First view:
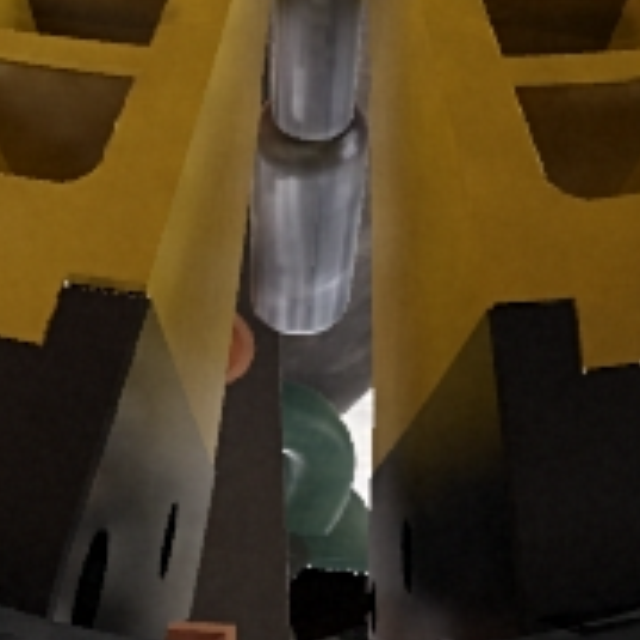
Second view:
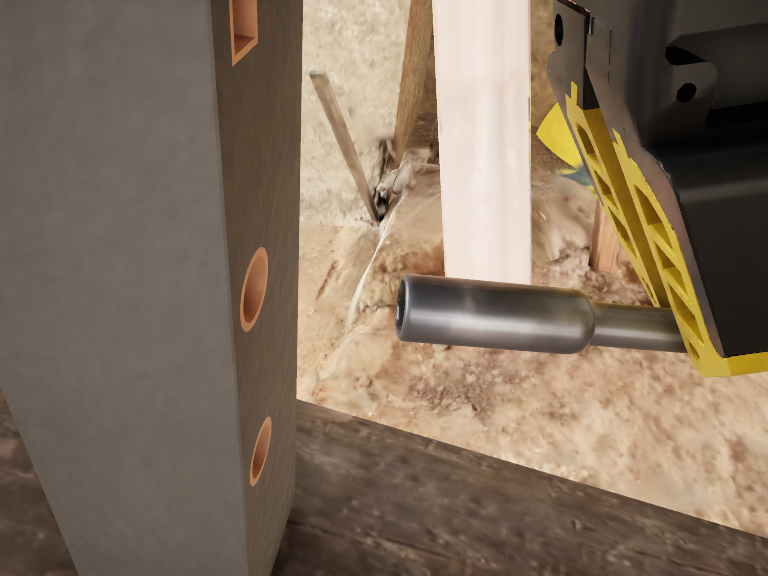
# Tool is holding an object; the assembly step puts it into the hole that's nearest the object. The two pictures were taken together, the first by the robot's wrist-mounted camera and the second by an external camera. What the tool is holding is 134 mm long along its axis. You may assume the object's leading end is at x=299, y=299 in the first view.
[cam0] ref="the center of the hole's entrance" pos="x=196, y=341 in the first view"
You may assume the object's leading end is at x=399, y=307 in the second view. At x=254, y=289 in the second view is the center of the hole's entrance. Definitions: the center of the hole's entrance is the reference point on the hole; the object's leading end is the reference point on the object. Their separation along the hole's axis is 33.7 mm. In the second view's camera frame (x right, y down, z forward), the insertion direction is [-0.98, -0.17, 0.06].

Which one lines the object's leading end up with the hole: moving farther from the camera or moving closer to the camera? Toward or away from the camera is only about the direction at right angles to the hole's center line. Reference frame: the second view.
Farther

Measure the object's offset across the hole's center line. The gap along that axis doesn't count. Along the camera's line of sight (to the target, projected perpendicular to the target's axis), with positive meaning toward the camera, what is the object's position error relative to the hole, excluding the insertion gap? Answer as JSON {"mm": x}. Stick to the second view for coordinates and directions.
{"mm": 13}

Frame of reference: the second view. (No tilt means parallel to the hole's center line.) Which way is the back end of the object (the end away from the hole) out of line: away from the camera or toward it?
Away from the camera

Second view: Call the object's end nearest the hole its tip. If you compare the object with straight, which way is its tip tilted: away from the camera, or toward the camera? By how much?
Toward the camera, 11.1 degrees

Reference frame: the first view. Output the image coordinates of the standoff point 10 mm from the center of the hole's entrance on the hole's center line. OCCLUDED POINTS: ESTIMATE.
x=207, y=315

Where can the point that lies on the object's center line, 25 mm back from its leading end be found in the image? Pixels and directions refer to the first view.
x=303, y=192

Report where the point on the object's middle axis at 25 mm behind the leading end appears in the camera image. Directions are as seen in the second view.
x=518, y=315

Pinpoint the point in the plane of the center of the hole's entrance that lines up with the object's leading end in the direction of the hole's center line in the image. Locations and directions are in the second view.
x=239, y=278

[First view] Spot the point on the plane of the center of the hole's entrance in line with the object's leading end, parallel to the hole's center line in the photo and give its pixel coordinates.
x=250, y=394

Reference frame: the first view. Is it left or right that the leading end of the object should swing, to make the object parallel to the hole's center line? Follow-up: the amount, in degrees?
12.5° left

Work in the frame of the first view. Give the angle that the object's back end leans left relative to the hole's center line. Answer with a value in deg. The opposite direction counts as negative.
12.5
